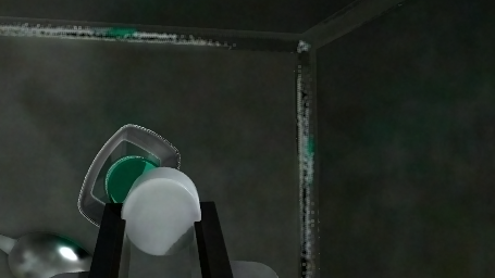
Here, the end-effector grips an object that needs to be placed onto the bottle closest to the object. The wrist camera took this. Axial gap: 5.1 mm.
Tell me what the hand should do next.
Swing the object's rear end 11° to the right and 8° toward the top of the picture, pivoting on its leading end. Shift the object 8 mm to the left and 4 mm toward the top of the picture. Then guide it straight on.
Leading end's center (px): (163, 201)
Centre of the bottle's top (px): (137, 187)
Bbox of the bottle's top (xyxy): [107, 157, 166, 216]
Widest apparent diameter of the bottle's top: 60 px
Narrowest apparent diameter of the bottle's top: 58 px
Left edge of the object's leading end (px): (128, 200)
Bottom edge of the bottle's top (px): (137, 217)
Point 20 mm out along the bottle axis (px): (144, 193)
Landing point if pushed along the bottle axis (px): (161, 199)
